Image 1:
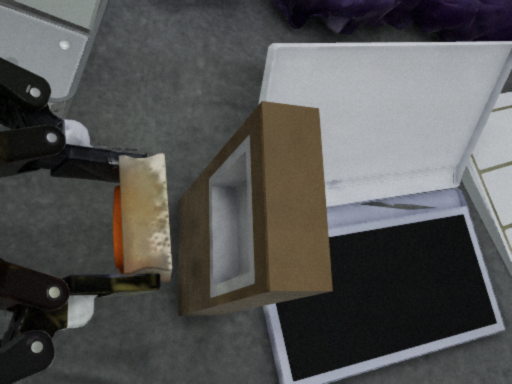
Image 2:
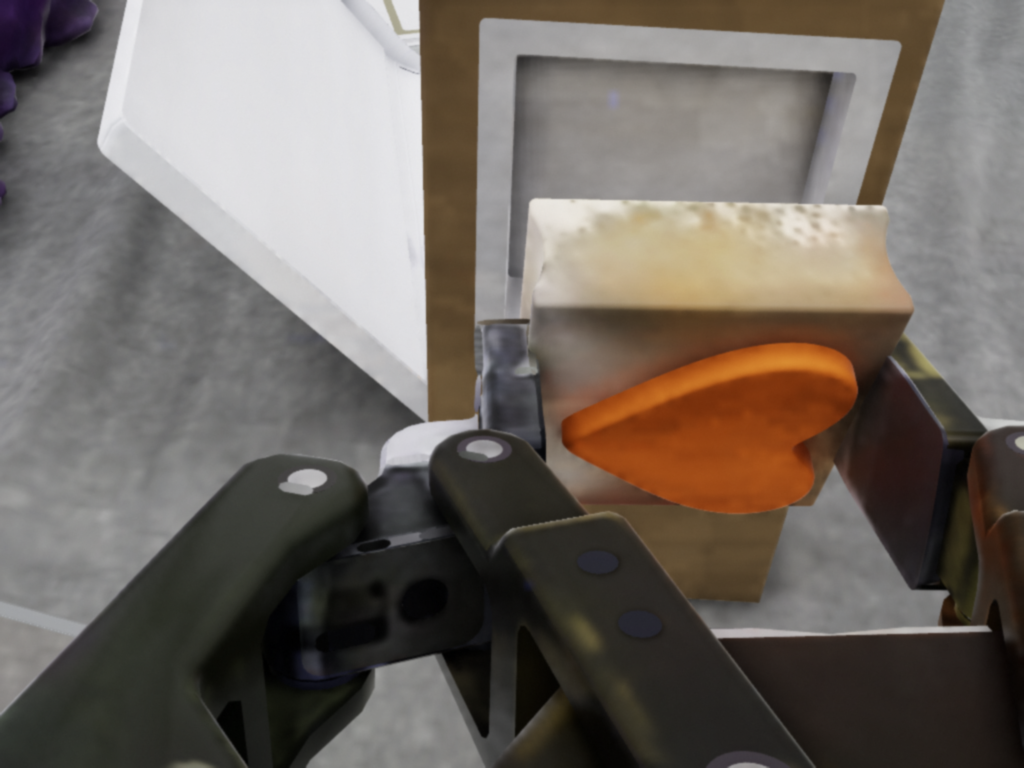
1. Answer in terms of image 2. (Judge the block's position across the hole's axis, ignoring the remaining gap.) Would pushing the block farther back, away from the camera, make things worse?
No
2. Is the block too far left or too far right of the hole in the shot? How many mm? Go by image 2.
Right, 1.1 mm
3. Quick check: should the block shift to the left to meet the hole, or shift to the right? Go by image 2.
It should shift to the left.
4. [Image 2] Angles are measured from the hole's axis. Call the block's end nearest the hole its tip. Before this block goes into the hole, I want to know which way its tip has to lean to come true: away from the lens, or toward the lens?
Away from the lens
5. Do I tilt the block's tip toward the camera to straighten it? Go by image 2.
No.
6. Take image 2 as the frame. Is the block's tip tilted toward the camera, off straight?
Yes.
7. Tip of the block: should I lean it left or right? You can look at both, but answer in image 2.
Right.
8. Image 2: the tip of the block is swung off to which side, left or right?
left
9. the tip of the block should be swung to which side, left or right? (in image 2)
right
